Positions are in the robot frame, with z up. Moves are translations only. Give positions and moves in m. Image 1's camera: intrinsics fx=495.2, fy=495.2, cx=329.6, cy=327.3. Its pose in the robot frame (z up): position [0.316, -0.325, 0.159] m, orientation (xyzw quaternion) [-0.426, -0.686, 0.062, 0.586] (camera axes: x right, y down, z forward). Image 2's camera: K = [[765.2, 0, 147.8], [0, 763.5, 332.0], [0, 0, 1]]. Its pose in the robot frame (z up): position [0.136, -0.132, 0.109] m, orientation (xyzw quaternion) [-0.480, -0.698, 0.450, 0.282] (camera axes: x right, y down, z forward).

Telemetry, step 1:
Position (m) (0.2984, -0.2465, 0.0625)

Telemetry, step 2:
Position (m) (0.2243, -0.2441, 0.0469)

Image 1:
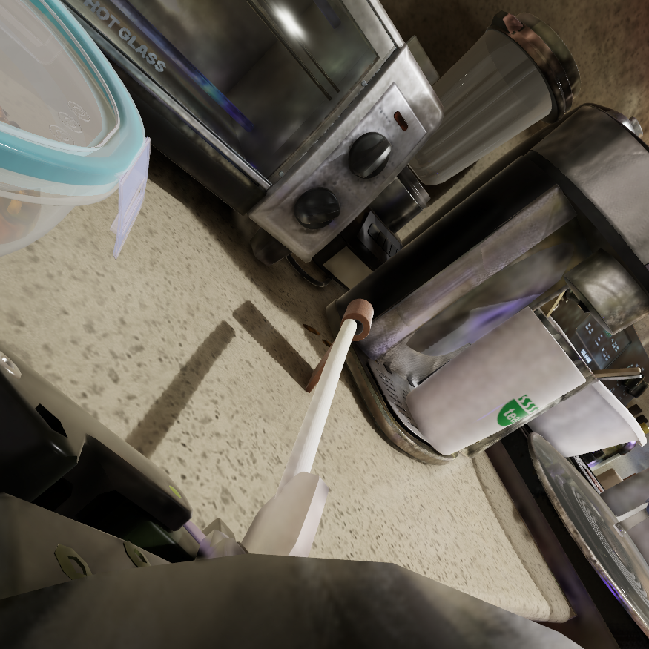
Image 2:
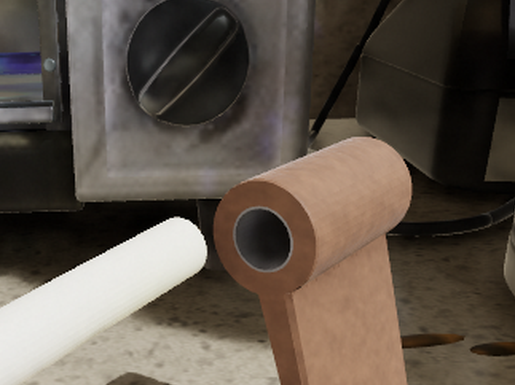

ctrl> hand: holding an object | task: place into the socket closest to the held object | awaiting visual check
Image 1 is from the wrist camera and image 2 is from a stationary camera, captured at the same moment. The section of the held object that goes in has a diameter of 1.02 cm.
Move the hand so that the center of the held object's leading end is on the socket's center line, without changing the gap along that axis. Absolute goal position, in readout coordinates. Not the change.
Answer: (0.2261, -0.2382, 0.0445)
